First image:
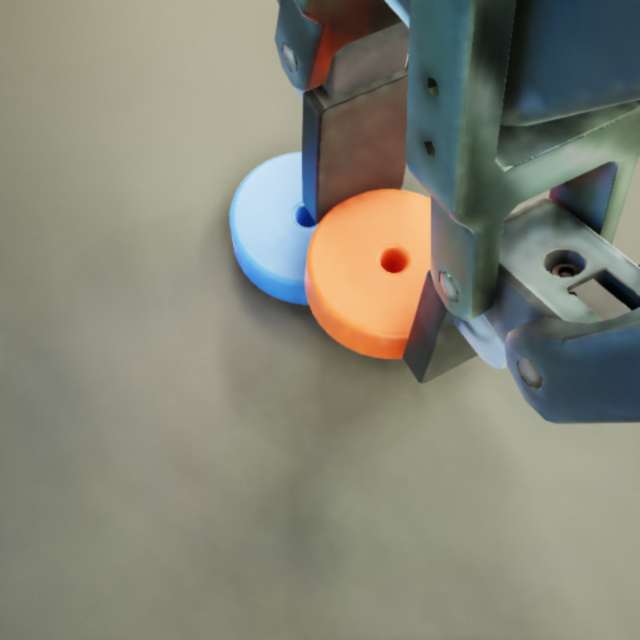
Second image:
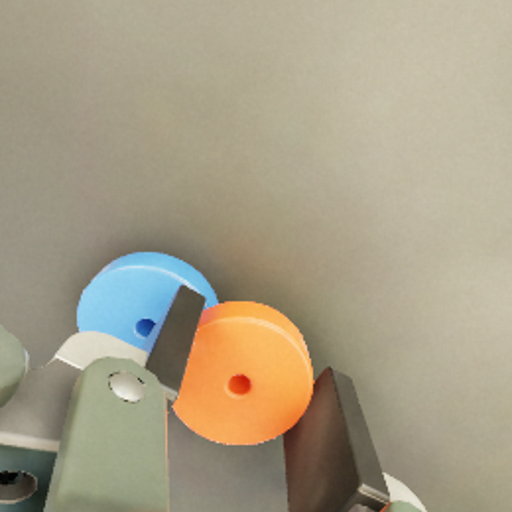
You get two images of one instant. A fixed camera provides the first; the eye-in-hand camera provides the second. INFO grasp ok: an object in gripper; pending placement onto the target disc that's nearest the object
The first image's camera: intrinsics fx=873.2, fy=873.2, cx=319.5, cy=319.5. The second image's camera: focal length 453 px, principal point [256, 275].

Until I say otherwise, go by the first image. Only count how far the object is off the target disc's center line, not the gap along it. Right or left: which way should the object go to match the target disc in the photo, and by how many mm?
Left, 18.0 mm
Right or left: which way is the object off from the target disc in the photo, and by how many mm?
Right, 18.0 mm
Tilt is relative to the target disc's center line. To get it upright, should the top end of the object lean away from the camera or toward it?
toward
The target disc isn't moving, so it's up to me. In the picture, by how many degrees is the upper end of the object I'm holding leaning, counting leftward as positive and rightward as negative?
-3°
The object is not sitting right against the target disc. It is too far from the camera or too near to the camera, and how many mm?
Too near to the camera, by 17.2 mm.
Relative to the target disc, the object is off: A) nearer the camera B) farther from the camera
A
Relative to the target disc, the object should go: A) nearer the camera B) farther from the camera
B
